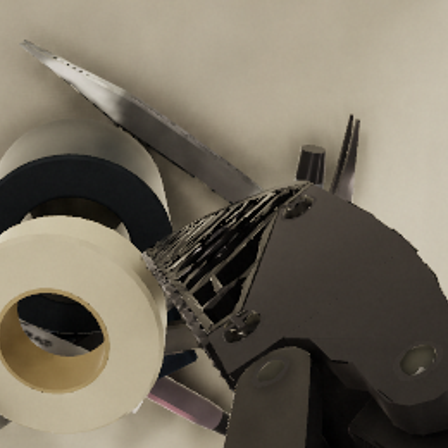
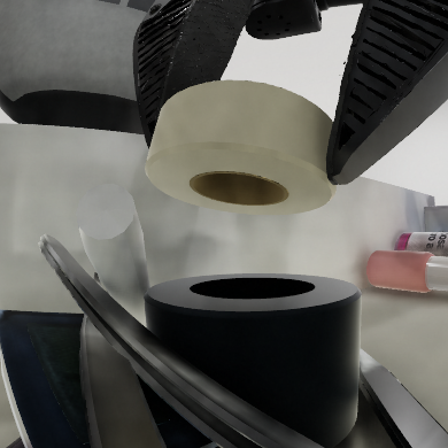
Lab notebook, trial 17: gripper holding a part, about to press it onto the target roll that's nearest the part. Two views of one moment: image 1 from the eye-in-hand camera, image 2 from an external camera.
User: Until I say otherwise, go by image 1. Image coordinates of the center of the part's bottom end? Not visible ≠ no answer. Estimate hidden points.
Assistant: [64, 313]

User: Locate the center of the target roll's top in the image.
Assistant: [71, 252]

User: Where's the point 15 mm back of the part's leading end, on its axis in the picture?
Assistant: [52, 340]

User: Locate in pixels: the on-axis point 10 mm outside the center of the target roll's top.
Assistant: [69, 271]

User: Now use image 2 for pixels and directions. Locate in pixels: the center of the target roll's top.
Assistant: [252, 285]

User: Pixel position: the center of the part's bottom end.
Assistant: [238, 191]

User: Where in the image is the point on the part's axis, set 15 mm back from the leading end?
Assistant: [247, 137]

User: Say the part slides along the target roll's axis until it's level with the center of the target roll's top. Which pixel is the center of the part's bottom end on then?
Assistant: [238, 286]

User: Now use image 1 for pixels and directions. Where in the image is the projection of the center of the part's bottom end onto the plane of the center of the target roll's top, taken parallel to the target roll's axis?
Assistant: [70, 264]

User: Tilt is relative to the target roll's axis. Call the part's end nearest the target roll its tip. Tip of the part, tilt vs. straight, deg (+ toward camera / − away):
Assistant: -9°

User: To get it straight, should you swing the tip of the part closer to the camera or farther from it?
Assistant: closer

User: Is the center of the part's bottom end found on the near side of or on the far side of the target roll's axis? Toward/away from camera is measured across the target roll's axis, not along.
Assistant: Far side

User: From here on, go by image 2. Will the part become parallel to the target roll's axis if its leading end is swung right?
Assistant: Yes

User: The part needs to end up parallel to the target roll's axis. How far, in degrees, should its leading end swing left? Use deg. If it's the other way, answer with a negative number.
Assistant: -6
